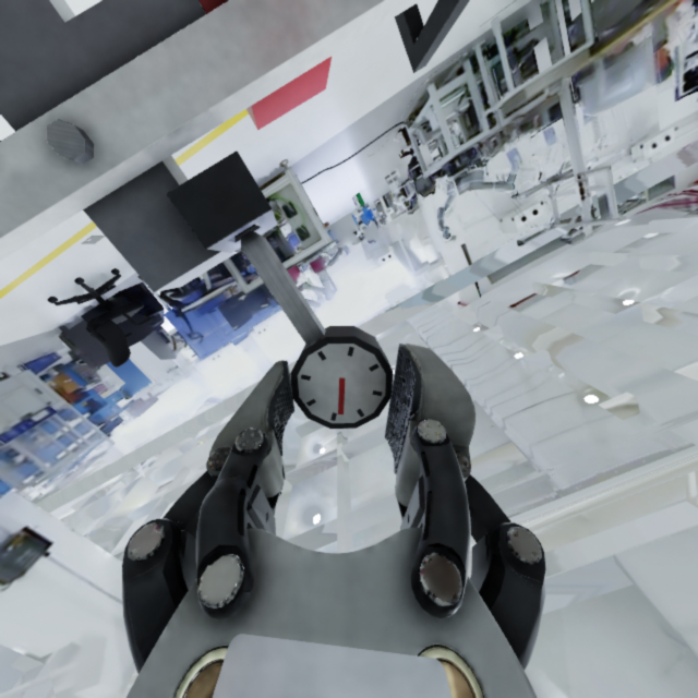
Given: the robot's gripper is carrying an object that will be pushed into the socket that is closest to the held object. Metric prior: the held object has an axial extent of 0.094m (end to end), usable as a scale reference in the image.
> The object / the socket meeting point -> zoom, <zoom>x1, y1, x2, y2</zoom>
<zoom>210, 220, 320, 330</zoom>
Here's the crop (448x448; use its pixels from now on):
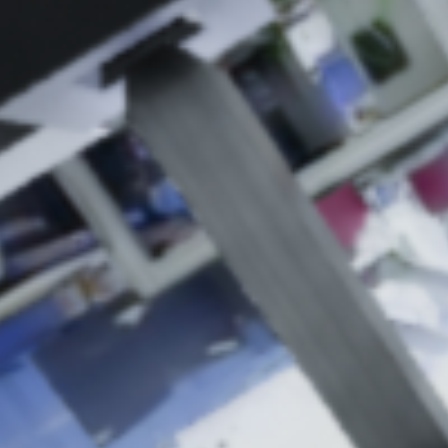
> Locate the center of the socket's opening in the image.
x=144, y=52
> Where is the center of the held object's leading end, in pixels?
x=153, y=57
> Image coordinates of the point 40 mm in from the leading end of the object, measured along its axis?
x=384, y=401
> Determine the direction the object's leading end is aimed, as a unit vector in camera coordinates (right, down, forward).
[-0.52, -0.81, -0.26]
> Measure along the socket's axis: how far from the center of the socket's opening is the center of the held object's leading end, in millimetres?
1.3 mm
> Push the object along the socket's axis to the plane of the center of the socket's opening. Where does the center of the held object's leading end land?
x=144, y=44
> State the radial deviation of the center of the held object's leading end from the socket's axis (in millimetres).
3.8 mm
